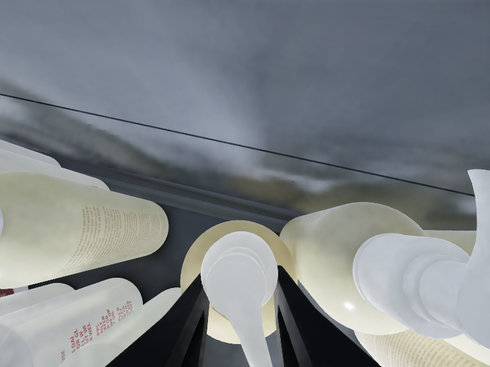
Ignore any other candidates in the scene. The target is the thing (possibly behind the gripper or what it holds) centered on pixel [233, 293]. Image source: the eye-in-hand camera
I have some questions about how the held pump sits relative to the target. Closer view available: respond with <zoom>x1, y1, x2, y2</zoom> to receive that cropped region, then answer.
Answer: <zoom>130, 140, 320, 330</zoom>
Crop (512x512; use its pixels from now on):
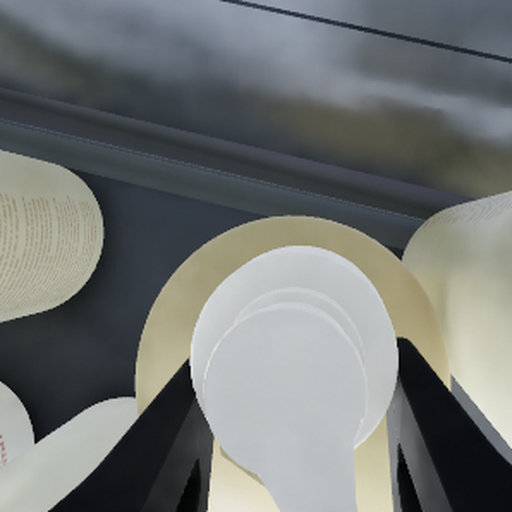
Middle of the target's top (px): (277, 414)
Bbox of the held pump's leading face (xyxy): [211, 246, 388, 429]
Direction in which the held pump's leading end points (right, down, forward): [0.03, 0.16, 0.99]
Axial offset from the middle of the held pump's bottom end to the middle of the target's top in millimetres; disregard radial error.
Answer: Unclear from nearly end-on: probably 4 to 18 mm. A side view would settle it.
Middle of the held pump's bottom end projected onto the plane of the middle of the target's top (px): (303, 328)
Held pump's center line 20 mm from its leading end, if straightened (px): (291, 356)
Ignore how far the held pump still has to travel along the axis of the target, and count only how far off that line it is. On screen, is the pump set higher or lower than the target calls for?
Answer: higher
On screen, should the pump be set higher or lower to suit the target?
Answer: lower
